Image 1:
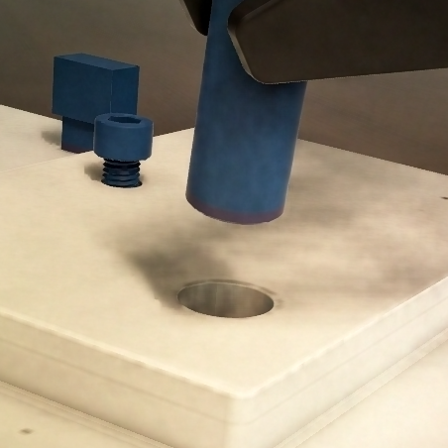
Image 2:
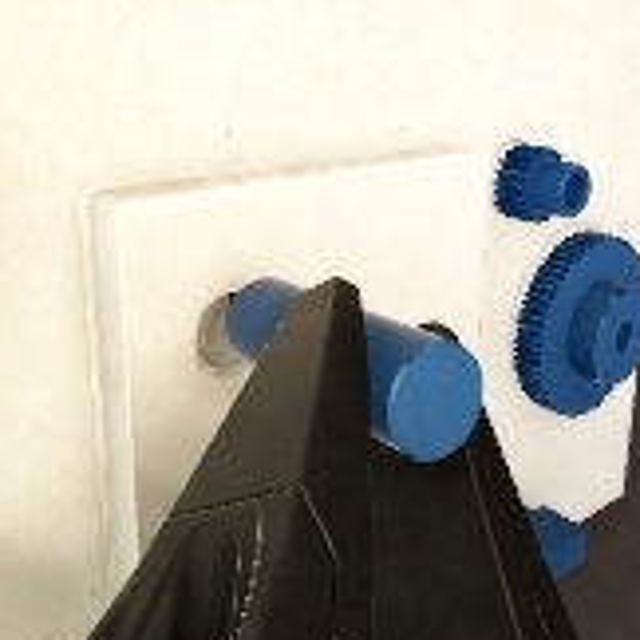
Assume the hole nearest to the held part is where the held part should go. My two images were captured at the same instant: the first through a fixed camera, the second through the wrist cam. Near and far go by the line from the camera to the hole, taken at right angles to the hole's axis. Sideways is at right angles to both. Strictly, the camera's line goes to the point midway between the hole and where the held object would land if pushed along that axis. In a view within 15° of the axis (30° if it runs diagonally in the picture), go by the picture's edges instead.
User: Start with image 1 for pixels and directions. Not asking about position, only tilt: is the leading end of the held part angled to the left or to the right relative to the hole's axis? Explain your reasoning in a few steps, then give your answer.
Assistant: Leading end at (234,203)
20 mm back along its center line: (253,87)
If it were straight, that would be at (245,81)
The difference has a component of 8.1 px to the right
At about 6.48 px/mm, that's 8.1 / 6.48 = 1.2 mm
Its rear end leans asin(1.2 / 20) = 3° that way, so its leading end points to the left
So: left

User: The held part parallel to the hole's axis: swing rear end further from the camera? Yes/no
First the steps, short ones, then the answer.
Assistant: If it were straight, the held part would be seen about 73° from end-on
It's seen about 65° from end-on
Its rear end leans 73 - 65 = 8° nearer to the camera, so its leading end points further from the camera
So: yes

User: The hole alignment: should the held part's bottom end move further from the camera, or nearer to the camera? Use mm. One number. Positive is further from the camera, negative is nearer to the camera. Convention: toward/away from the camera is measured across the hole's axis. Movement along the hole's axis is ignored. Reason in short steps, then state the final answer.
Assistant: Image 1: leading end at (234,203), hole at (226,299)
Image 2: leading end at (264,320), hole at (232,331)
Let g be the gap along the axis, d the offset away from image 1's camera, and s the offset to the right in image 1
s ≈ 0.0 mm
In image 1 it looks 15.5 mm out along the axis: 0.93 g + 0.36 d = 15.5
In image 2 it looks 4.3 mm out along the axis: 0.62 g + 0.73 d - 0.29 s = 4.3
Solving: g = 21.4 mm, d = -12.3 mm
So: 12.3
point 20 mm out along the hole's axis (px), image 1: (235,191)
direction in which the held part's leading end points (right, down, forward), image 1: [-0.20, 0.87, 0.44]
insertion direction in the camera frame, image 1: [-0.13, 0.94, 0.32]
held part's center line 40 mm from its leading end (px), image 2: (397,382)
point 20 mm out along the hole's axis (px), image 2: (289,361)
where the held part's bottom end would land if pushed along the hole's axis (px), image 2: (203,290)
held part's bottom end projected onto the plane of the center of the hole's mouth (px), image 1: (223,325)

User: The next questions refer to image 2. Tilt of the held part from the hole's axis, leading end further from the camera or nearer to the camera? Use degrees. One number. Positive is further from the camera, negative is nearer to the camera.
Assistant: 9

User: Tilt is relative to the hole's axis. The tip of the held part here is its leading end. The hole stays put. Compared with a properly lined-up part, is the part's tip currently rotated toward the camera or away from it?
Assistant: The tip is rotated 9° away from the camera.
